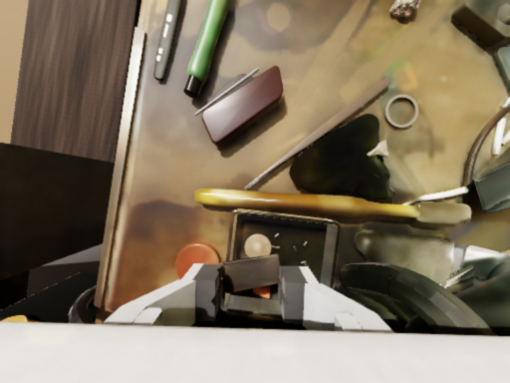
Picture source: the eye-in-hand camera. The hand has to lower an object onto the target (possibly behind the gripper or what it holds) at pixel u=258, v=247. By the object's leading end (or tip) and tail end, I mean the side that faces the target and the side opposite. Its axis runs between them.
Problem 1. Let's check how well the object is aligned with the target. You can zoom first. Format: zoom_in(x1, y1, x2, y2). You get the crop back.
zoom_in(210, 220, 310, 320)
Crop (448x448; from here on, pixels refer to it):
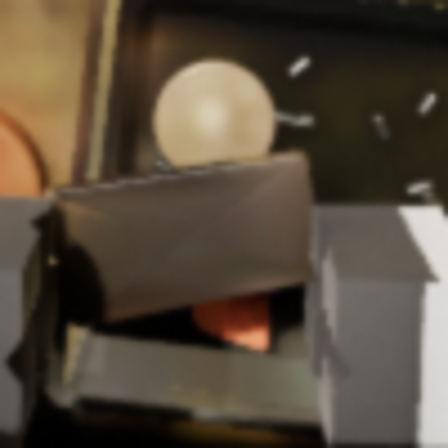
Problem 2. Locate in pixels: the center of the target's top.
[215, 123]
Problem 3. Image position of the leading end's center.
[186, 228]
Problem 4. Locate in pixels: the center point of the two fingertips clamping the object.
[183, 253]
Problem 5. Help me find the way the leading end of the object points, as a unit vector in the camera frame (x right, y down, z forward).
[0.00, -0.04, 1.00]
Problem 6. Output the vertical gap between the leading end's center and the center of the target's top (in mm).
33.4 mm
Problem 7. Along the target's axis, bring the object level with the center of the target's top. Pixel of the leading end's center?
[191, 121]
